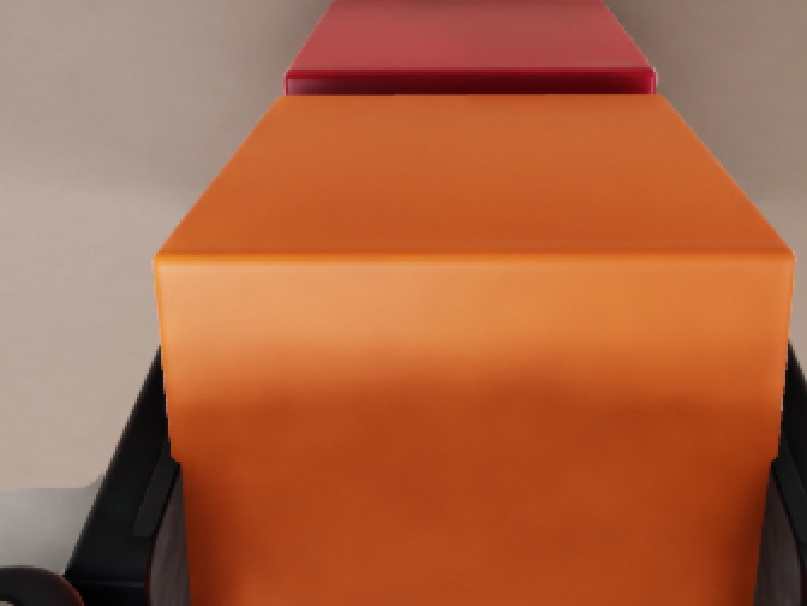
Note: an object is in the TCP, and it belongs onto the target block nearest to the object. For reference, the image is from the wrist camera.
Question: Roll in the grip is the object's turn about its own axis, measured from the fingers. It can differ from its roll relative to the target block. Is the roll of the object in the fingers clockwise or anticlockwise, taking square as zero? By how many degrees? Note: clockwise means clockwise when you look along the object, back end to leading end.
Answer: anticlockwise, 1.4 degrees

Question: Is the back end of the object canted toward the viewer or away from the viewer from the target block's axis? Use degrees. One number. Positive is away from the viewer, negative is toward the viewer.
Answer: -2.8

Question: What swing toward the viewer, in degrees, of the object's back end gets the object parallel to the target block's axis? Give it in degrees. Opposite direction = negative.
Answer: -2.8

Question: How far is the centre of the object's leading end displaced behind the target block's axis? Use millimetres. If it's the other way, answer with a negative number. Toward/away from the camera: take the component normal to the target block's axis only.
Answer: 3

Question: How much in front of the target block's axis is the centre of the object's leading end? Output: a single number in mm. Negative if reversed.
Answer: -3
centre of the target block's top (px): (471, 242)
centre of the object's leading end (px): (470, 272)
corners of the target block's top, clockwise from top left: (279, 70), (661, 67), (641, 395), (302, 398)
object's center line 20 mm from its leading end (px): (472, 348)
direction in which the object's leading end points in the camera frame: [0.00, -0.26, 0.97]
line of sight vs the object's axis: 25.1 degrees
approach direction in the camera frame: [-0.01, -0.31, 0.95]
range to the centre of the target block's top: 12.6 cm
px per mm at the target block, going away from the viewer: 6.7
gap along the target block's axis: 3 mm
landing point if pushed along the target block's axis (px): (470, 262)
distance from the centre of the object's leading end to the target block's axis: 3 mm
